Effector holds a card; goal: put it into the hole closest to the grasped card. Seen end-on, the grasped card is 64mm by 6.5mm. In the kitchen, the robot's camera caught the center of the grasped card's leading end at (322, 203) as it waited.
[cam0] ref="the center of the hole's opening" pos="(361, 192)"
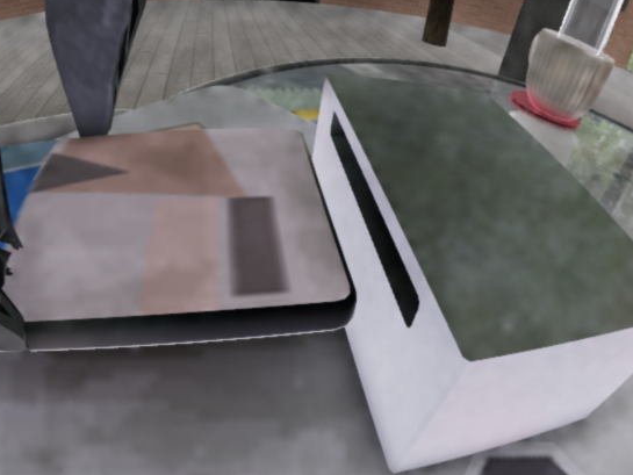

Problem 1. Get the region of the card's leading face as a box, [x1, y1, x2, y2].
[301, 128, 362, 326]

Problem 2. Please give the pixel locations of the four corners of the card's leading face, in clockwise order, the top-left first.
(303, 128), (362, 300), (356, 326), (301, 149)

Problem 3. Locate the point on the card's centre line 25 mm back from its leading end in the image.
(204, 207)

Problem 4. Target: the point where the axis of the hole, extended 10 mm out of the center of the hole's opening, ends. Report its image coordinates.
(312, 192)

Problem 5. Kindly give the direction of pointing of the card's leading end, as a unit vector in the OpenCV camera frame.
[0.93, -0.06, 0.36]

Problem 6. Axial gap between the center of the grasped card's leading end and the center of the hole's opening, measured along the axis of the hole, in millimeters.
6.4 mm

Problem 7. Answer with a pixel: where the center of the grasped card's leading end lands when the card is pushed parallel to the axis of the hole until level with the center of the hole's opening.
(351, 203)

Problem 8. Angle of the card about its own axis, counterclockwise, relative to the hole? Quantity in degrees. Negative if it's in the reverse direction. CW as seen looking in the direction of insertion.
2

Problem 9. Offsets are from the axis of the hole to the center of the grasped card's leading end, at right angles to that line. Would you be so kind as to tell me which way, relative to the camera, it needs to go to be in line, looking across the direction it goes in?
Toward the camera

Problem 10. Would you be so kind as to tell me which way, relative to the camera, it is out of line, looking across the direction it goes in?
Away from the camera

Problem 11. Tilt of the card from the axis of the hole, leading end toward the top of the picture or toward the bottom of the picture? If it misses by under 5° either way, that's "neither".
neither

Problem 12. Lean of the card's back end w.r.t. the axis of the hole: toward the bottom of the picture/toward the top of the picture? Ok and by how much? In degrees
1° down
